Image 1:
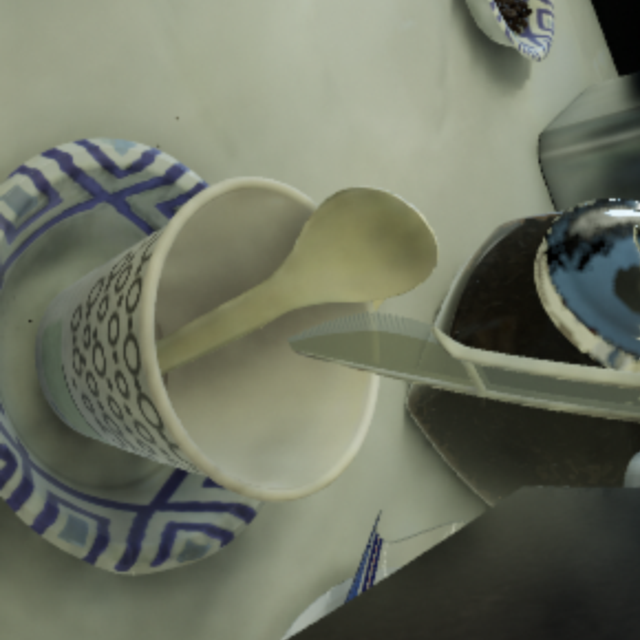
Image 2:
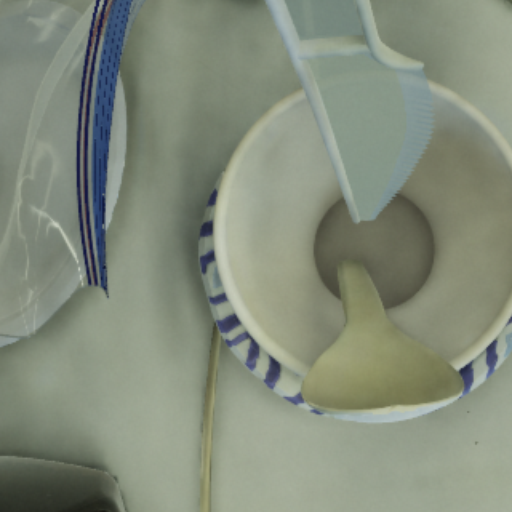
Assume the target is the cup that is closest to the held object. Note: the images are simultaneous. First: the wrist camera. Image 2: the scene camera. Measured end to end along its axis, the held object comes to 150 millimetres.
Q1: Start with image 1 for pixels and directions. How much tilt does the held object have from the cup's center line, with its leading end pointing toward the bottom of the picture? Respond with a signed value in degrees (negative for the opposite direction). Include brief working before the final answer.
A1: Leading end at [288, 344]
50 mm back along its center line: [416, 373]
If it were straight, that would be at [431, 323]
The difference has a component of 45.7 px toward the bottom of the picture
At about 4.44 px/mm, that's 45.7 / 4.44 = 10.3 mm
Its back end leans asin(10.3 / 50) = 12° that way, so its leading end points toward the top of the picture
Answer: -12

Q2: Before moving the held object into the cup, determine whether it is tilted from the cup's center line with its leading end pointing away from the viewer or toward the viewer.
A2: Away

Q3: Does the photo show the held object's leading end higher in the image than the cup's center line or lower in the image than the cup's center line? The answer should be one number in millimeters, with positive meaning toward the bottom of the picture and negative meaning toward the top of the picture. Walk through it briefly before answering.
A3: Leading end at [288, 344], cup at [279, 338]
Gap along the axis ≈ 3.2 mm
Pushed straight in, it lands at [281, 345]
Its miss has a component of 7.2 px toward the bottom of the picture
Scale that way ≈ 3.72 px/mm
Offset = 7.2 / 3.72 = 1.9 mm
Answer: 1.9
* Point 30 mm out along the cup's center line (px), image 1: [356, 326]
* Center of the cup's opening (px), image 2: [373, 225]
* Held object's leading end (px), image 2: [366, 220]
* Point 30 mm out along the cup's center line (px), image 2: [373, 209]
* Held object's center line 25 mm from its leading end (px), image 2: [353, 179]
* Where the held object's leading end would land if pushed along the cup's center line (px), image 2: [366, 221]

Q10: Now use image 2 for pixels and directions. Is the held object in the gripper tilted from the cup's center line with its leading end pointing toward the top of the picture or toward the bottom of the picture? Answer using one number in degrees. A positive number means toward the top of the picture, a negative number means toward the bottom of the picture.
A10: -13
